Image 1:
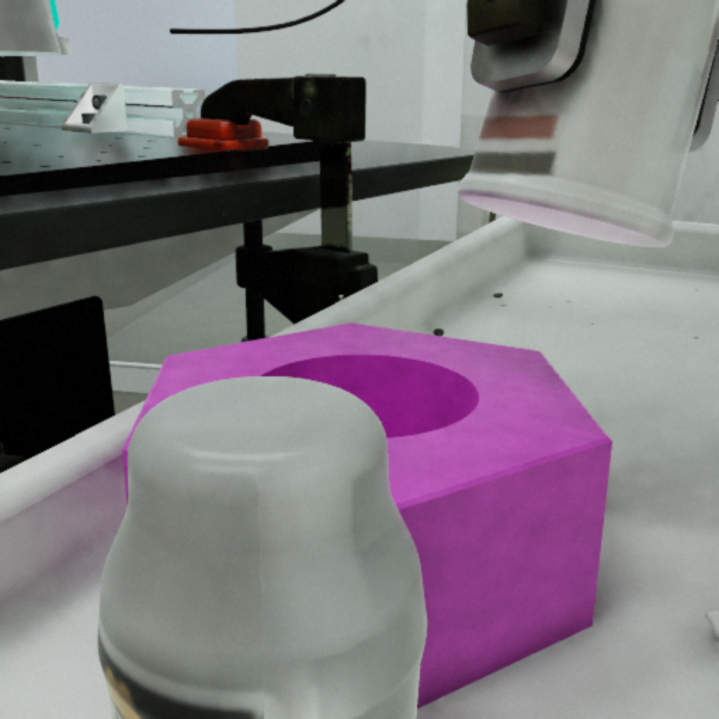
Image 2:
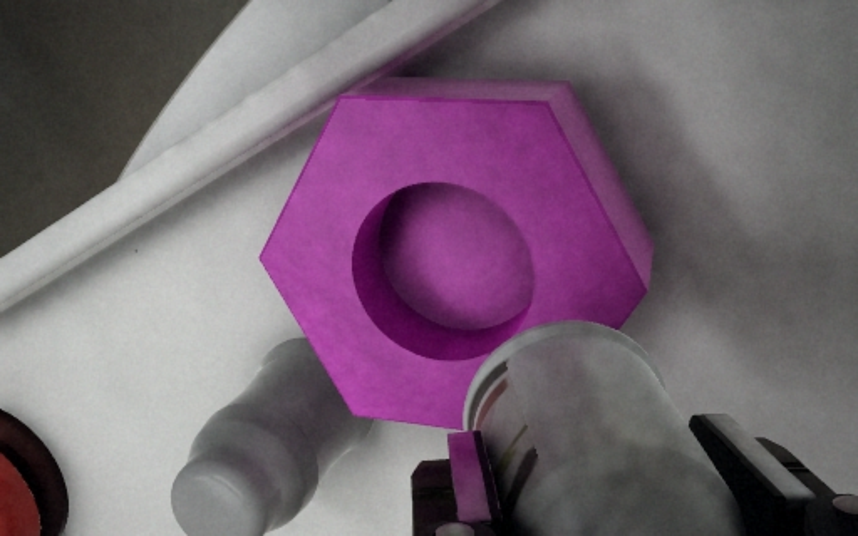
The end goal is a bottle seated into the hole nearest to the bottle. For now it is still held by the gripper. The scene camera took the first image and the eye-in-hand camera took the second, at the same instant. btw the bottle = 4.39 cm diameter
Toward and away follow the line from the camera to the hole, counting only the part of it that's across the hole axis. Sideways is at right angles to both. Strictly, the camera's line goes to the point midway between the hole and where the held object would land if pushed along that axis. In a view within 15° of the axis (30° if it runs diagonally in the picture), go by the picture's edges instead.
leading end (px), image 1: (560, 222)
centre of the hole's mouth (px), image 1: (362, 391)
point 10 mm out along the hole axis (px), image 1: (363, 346)
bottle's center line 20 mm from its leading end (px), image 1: (587, 125)
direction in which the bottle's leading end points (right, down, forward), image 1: [-0.25, 0.96, 0.11]
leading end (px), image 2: (564, 414)
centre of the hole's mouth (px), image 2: (440, 274)
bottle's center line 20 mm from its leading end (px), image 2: (584, 460)
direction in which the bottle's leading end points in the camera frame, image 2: [-0.04, -0.28, 0.96]
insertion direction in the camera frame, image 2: [0.28, -0.32, 0.91]
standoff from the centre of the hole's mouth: 34.8 mm
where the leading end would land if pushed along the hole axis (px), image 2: (582, 349)
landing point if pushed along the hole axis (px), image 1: (547, 382)
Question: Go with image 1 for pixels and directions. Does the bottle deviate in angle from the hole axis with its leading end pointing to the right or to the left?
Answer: left
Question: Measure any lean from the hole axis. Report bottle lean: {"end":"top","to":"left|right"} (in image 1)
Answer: {"end":"top","to":"right"}
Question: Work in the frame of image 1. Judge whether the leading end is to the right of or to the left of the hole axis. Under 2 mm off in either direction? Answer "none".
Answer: right
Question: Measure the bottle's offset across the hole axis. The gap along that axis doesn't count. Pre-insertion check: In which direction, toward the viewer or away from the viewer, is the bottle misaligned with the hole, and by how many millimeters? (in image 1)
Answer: Away from the viewer, 11.1 mm
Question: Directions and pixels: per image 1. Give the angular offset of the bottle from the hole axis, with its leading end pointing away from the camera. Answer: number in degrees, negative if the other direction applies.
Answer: -14
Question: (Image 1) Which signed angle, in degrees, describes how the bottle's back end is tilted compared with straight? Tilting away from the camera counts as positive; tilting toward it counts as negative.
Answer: +14°
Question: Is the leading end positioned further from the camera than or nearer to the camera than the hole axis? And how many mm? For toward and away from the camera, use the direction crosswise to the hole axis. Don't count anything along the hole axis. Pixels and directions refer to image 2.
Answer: 0.1 mm further
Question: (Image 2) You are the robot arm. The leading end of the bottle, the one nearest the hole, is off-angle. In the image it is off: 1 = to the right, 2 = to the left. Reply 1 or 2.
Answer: 2
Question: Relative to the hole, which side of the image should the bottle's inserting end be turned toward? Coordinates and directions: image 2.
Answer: Right
